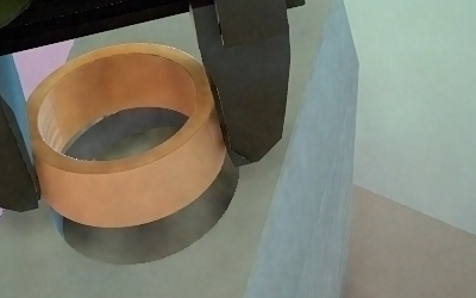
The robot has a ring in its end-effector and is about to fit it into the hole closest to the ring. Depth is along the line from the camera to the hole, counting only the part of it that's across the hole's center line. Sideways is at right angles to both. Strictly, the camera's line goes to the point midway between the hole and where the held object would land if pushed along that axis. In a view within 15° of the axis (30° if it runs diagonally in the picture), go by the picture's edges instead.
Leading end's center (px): (131, 158)
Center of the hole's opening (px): (143, 180)
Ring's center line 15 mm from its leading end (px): (116, 104)
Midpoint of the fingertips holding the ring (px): (128, 149)
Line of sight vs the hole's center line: 39.4°
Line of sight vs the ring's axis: 48.7°
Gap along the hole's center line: 7.5 mm
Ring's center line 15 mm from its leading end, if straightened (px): (110, 114)
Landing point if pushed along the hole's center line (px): (141, 179)
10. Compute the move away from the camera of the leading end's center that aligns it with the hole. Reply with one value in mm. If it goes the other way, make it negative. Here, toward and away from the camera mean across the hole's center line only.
-0.4
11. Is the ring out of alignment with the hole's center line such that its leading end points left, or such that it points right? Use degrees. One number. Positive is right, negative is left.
-7.6
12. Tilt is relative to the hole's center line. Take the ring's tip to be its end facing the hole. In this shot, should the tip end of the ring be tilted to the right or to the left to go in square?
It should be tilted to the right.
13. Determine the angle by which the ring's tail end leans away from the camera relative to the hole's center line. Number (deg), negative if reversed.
7.9
